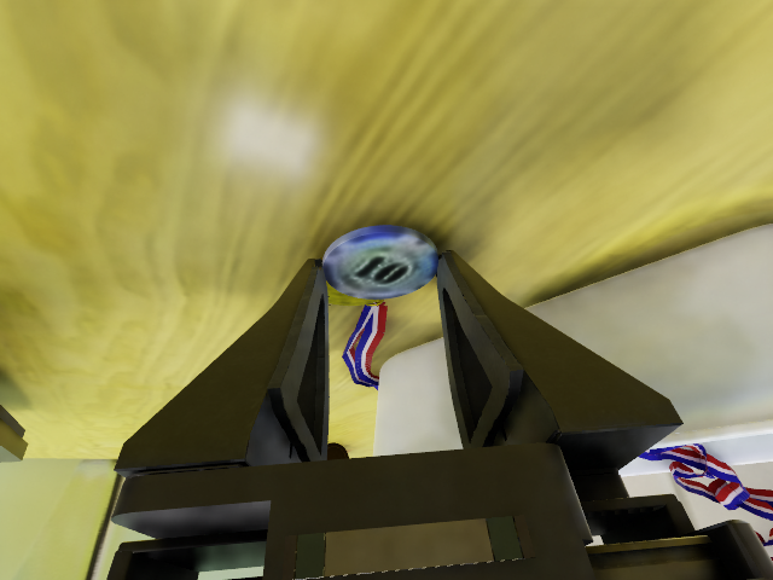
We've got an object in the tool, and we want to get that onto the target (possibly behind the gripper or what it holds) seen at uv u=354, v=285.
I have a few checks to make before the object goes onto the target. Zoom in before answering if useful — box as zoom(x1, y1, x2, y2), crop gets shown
zoom(280, 110, 540, 370)
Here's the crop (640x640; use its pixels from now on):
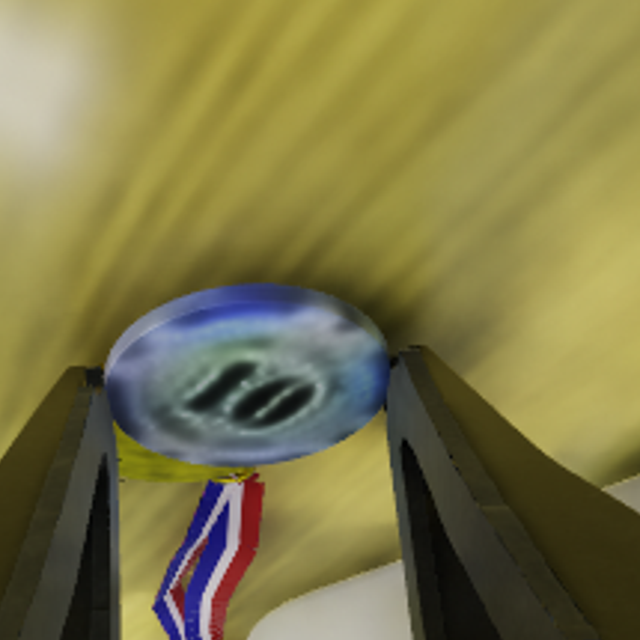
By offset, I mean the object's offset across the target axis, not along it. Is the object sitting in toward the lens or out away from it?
in
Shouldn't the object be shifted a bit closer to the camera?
No
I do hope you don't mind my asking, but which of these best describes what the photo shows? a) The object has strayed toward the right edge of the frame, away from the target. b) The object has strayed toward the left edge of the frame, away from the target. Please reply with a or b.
a
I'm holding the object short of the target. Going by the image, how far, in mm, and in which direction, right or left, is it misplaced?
10 mm, right
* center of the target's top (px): (184, 432)
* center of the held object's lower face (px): (247, 376)
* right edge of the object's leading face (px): (388, 369)
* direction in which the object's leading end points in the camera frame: [-0.08, -0.85, 0.52]
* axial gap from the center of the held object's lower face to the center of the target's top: 1 mm
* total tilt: 1°
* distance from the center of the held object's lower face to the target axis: 19 mm
